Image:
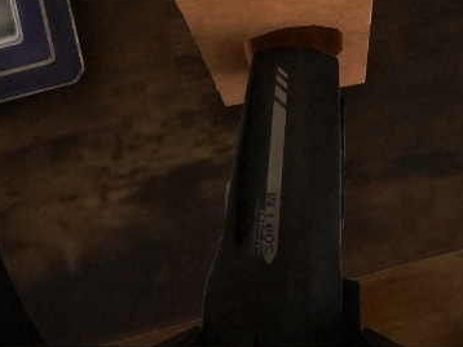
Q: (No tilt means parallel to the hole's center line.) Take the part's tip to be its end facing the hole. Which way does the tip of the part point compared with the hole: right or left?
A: Right
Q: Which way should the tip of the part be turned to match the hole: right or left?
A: Left
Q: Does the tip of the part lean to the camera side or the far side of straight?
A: It leans to the far side, by 4°.
